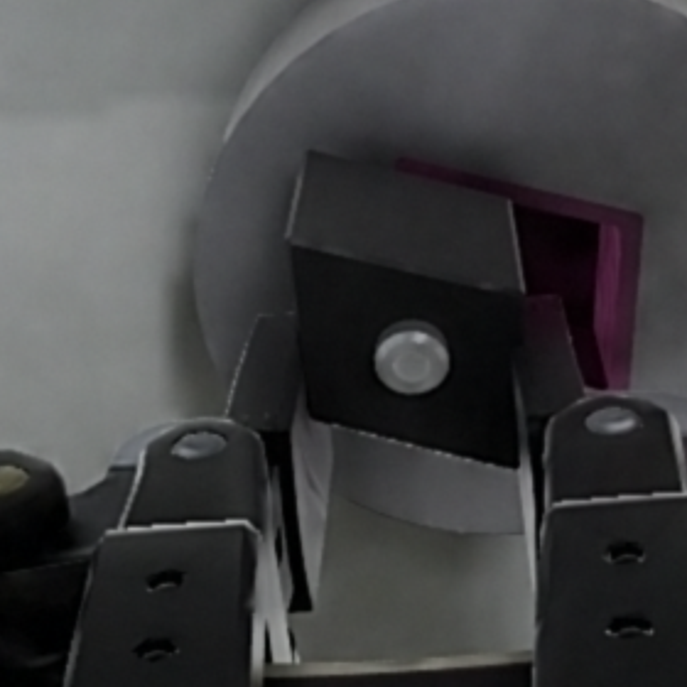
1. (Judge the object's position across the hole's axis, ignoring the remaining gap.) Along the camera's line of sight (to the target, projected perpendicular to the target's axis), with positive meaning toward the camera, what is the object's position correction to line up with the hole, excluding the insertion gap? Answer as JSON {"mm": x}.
{"mm": -9}

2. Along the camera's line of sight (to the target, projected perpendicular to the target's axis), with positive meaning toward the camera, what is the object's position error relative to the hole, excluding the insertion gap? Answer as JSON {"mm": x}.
{"mm": 9}

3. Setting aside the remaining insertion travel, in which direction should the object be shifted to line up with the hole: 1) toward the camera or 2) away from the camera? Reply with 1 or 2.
2

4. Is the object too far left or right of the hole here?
left
